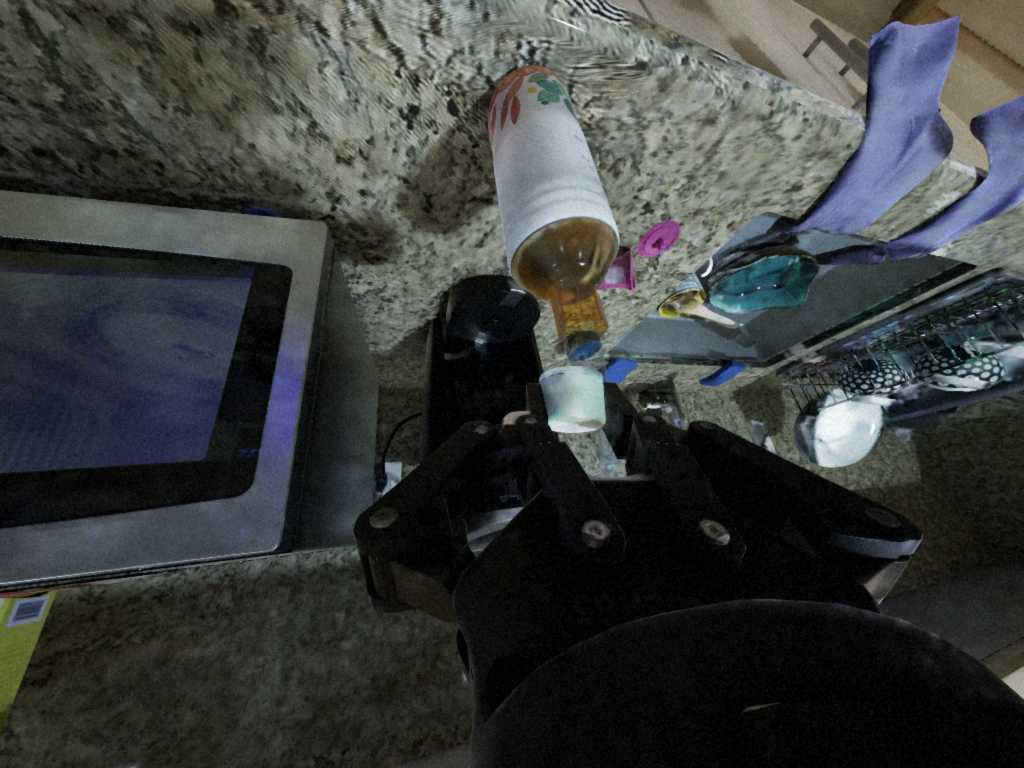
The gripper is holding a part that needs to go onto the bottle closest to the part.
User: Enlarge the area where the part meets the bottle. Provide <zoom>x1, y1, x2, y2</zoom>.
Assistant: <zoom>500, 300, 660, 460</zoom>
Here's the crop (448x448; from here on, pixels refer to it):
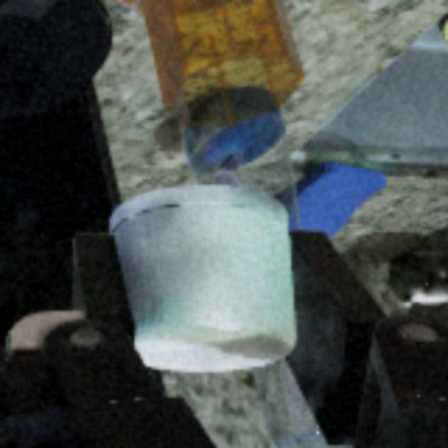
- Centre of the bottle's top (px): (234, 92)
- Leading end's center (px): (197, 220)
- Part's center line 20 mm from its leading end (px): (199, 326)
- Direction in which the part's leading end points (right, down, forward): [0.05, -0.92, 0.38]
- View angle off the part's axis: 66.7°
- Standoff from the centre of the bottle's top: 24.2 mm
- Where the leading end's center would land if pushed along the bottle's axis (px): (172, 106)

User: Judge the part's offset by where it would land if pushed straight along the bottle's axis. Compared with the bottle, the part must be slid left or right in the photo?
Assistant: Right

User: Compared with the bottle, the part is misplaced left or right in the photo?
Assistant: Left
